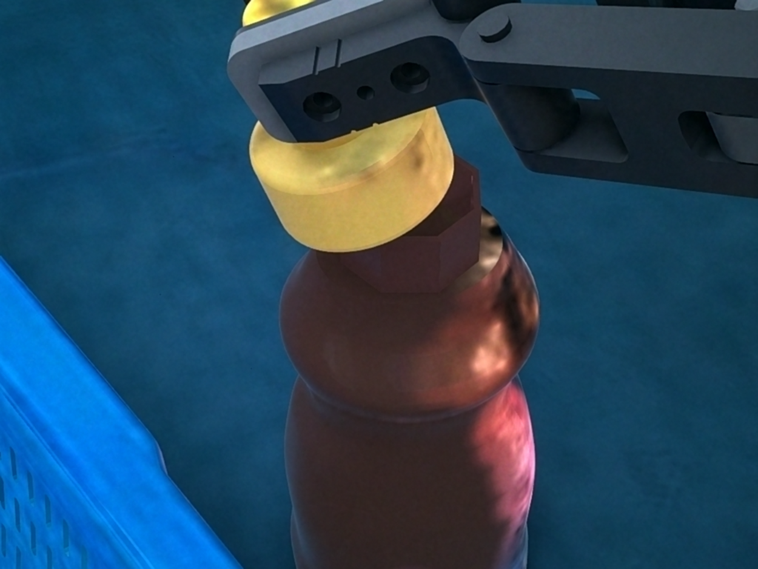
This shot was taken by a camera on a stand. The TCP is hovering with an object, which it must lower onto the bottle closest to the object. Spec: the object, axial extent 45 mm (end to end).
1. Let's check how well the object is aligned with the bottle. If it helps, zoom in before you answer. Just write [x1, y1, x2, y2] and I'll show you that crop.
[130, 0, 530, 400]
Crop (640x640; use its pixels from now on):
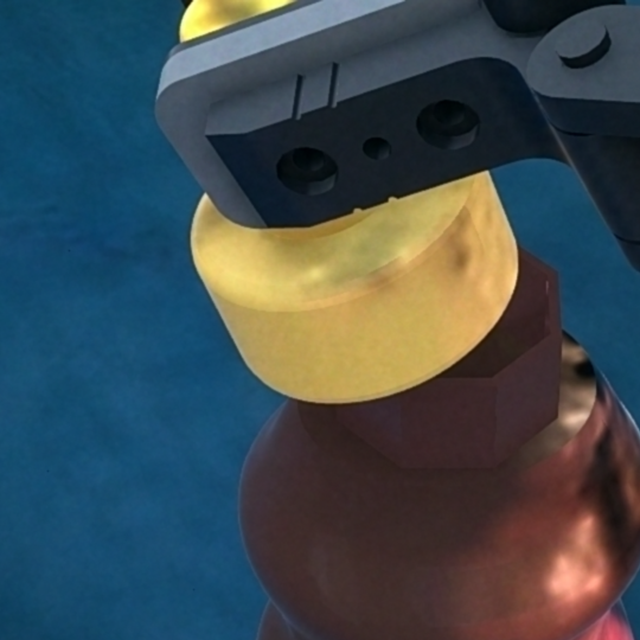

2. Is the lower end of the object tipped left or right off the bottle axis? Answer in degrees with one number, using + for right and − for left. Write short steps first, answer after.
Lower end at [380, 301]
30 mm back along its center line: [294, 112]
If it were straight, that would be at [375, 108]
The difference has a component of 82.1 px left
At about 8.99 px/mm, that's 82.1 / 8.99 = 9.1 mm
Its top leans asin(9.1 / 30) = 18° that way, so its lower end points right
Final answer: 18

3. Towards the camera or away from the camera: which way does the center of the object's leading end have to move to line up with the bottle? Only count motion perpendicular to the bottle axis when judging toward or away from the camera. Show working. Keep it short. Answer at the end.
Lower end at [380, 301], bottle at [448, 304]
Gap along the axis ≈ 5.7 mm
Pushed straight on, it lands at [381, 335]
Its miss has a component of 30.1 px towards the camera
Scale that way ≈ 5.79 px/mm
Offset = 30.1 / 5.79 = 5.2 mm
Final answer: Away

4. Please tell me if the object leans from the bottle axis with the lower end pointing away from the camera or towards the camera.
Towards

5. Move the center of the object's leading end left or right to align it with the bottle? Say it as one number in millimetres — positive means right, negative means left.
8.3

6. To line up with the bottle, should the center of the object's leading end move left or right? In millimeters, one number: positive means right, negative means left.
8.3

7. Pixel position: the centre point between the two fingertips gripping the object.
[264, 63]

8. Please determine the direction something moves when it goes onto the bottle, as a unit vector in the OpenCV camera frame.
[0.01, 0.67, 0.74]

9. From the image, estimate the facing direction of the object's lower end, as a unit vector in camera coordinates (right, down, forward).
[0.32, 0.66, 0.68]

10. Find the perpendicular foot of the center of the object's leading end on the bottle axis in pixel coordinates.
[449, 271]
